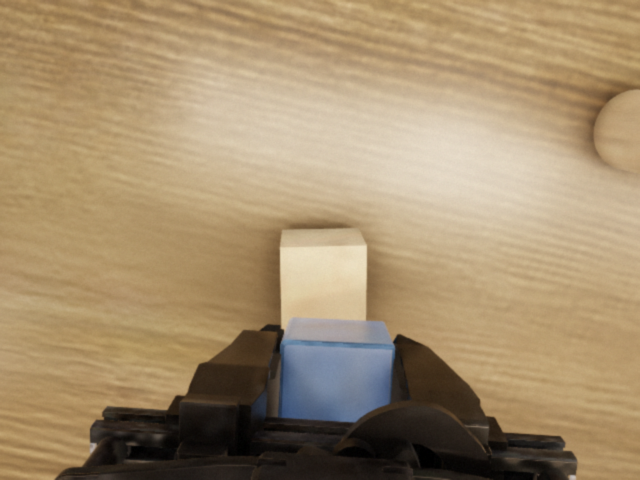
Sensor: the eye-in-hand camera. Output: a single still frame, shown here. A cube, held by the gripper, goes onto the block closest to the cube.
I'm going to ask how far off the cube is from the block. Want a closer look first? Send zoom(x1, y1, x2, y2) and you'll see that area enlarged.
zoom(220, 180, 500, 460)
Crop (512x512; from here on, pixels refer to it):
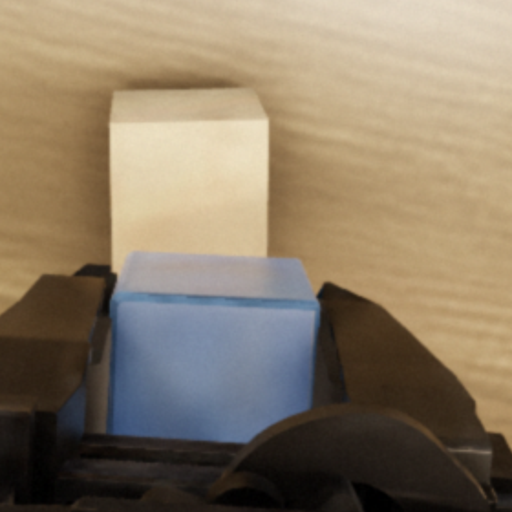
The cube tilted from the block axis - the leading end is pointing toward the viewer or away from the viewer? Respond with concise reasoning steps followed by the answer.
If it were straight, the cube would be seen about 25° from end-on
It's seen about 16° from end-on
Its rear end leans 25 - 16 = 9° toward the viewer, so its leading end points away from the viewer
Answer: away
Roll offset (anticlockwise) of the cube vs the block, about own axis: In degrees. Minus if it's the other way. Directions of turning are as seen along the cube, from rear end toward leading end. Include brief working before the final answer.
Across its leading end, its midline runs from (121, 338) to (297, 346)
Matched to the block, that would run from (121, 342) to (297, 342)
So it's rolled about 3° clockwise
Answer: -3
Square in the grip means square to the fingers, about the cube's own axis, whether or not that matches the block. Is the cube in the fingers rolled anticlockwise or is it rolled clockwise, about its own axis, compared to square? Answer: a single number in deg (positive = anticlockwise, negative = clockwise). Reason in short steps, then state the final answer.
Across its leading end, its midline runs from (121, 338) to (297, 346)
Square in the fingers, that would run from (121, 336) to (297, 348)
So it's rolled about 1° anticlockwise
Answer: 1
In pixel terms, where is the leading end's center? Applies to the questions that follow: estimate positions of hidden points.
(209, 342)
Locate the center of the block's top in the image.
(190, 278)
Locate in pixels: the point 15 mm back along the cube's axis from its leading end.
(209, 369)
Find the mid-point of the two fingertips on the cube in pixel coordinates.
(210, 348)
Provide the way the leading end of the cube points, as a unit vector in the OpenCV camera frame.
[0.02, -0.07, 1.00]
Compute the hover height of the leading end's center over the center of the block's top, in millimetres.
27.3
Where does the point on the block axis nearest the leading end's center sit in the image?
(197, 339)
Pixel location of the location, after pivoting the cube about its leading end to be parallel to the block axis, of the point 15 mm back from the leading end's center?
(215, 384)
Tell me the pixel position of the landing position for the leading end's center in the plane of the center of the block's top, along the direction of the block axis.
(200, 280)
